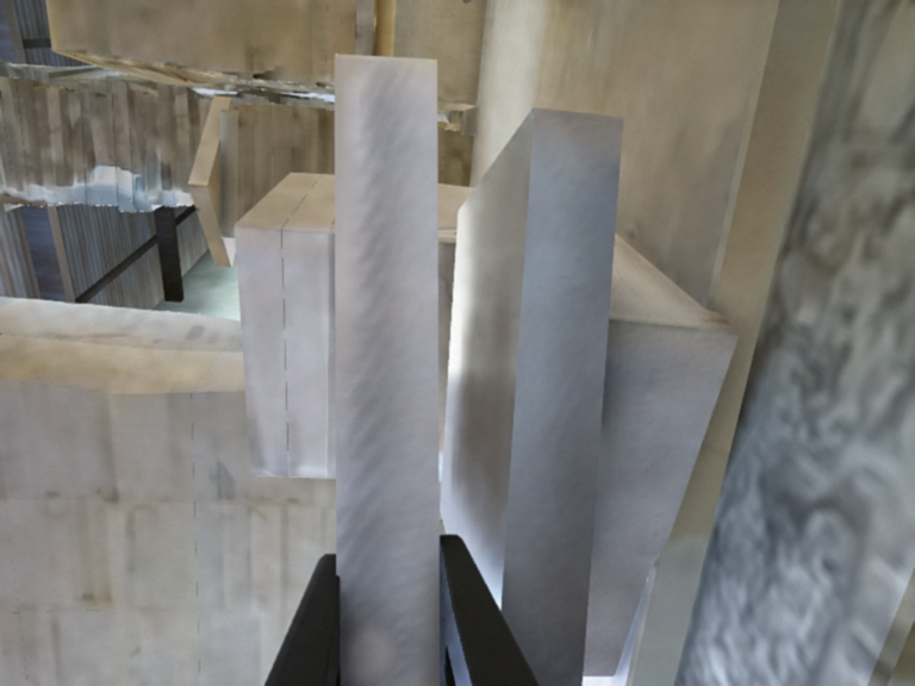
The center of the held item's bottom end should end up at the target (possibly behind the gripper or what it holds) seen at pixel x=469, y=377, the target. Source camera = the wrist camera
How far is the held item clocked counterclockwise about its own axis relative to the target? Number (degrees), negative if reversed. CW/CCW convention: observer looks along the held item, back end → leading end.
2
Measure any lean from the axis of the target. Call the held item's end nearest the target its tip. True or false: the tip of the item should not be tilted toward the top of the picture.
True
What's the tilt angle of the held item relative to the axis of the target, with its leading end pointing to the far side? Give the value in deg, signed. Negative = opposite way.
0
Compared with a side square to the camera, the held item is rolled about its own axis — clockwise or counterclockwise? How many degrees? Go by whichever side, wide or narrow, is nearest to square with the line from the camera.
clockwise, 3°
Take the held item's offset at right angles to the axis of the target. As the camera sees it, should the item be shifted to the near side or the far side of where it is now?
the far side
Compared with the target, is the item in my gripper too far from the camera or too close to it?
It's too close to the camera.
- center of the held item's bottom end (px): (417, 373)
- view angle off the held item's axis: 86°
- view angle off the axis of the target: 82°
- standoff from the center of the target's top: 13.5 mm
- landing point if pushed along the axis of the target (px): (475, 376)
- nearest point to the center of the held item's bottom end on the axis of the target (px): (415, 374)
